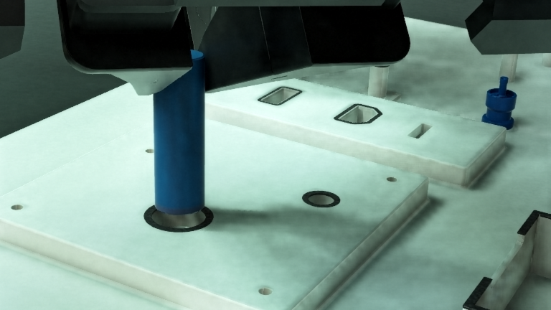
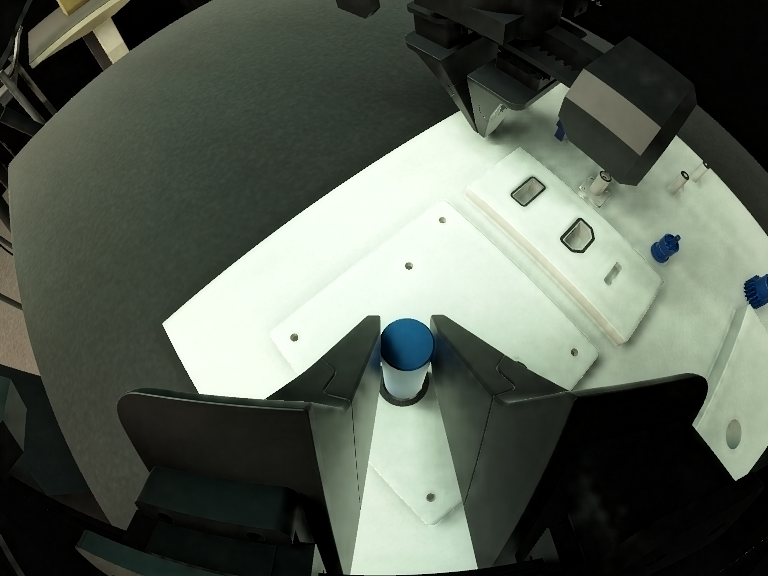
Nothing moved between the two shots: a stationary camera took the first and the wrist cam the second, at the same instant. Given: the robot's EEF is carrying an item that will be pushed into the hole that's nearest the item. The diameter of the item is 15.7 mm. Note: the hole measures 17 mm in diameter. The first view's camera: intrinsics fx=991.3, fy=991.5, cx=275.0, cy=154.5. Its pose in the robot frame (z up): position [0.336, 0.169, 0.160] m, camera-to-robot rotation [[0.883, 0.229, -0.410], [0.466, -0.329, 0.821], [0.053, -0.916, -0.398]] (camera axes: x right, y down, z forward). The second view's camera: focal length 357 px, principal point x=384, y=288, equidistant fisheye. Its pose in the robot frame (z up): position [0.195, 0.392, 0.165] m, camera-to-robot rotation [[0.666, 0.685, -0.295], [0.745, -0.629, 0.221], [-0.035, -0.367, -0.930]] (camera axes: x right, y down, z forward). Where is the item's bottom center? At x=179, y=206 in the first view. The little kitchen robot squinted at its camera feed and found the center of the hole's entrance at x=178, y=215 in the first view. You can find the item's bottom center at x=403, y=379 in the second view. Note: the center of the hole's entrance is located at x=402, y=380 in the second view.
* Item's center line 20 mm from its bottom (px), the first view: x=179, y=146
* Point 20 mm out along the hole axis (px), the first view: x=179, y=158
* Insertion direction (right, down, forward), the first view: [-0.05, 0.92, 0.40]
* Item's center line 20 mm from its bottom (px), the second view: x=404, y=368
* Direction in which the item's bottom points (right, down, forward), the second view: [0.03, 0.45, 0.89]
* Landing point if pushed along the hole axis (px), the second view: x=403, y=380
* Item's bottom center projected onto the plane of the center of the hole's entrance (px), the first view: x=179, y=215
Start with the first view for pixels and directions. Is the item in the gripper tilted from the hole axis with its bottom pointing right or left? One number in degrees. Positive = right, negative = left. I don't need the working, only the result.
1.3
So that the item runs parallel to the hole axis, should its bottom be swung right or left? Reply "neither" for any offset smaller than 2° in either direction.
neither
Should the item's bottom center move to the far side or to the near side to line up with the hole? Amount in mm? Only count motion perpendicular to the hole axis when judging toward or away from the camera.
0 mm
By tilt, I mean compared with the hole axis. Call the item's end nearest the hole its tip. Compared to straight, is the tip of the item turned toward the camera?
Yes
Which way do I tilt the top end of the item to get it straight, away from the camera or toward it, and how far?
Toward the camera, 5.0 degrees
